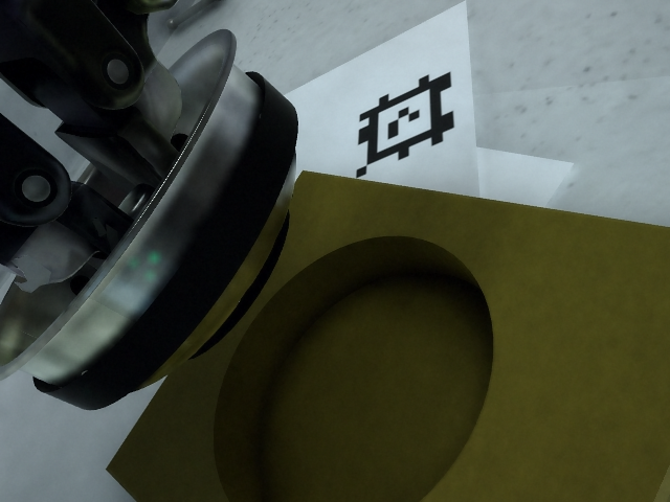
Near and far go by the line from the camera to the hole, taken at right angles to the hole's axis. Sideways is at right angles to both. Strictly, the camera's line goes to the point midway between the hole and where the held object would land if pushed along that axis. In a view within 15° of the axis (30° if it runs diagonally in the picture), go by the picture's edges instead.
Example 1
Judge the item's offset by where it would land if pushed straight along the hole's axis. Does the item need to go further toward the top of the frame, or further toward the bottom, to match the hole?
Further toward the bottom
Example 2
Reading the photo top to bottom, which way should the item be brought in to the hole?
Toward the bottom
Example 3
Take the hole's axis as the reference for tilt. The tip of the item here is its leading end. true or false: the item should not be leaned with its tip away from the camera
false
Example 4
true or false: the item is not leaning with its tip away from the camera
true
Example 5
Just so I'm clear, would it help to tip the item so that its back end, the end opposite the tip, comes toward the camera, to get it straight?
Yes
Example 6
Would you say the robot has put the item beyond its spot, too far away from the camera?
Yes
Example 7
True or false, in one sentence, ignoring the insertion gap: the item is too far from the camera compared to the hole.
True, it is too far from the camera.
